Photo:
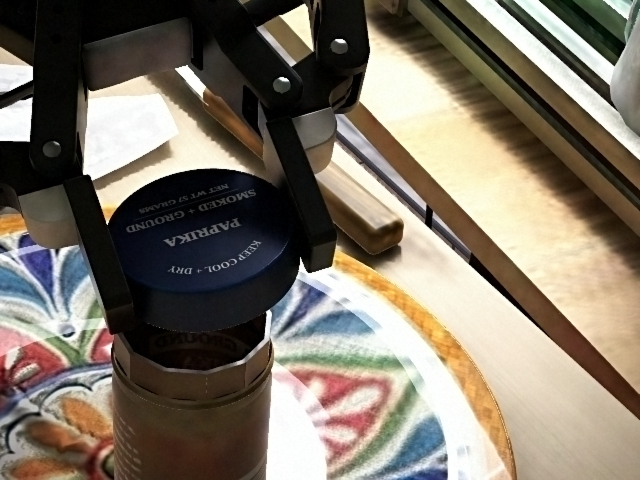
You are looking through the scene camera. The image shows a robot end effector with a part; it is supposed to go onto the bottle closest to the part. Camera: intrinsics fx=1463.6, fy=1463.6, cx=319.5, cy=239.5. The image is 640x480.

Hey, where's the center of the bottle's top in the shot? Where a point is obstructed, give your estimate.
(193, 319)

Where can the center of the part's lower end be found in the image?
(205, 265)

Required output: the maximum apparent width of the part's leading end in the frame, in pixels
190 px

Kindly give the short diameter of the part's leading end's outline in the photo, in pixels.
126 px

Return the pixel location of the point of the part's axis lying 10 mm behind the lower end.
(201, 237)

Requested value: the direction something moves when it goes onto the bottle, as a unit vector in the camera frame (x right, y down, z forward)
[-0.08, 0.78, 0.62]

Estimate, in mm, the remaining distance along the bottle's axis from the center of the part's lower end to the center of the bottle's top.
25.9 mm

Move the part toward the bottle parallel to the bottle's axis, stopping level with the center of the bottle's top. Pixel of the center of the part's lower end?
(203, 337)

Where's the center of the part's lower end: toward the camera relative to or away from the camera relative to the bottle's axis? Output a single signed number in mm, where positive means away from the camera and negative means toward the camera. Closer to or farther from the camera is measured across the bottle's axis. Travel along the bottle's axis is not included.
-7.0

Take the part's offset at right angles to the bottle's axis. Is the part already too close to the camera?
Yes

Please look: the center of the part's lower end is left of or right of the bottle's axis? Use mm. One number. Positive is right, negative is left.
2.8

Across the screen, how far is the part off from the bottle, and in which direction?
2.8 mm to the right

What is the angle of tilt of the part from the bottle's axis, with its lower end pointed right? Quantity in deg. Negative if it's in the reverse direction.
8.3

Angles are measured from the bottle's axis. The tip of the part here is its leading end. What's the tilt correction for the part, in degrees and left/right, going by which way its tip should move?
8.3° left

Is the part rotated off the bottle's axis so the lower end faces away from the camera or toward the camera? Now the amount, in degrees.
Away, 3.0°

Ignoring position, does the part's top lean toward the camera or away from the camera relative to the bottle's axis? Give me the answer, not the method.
Toward
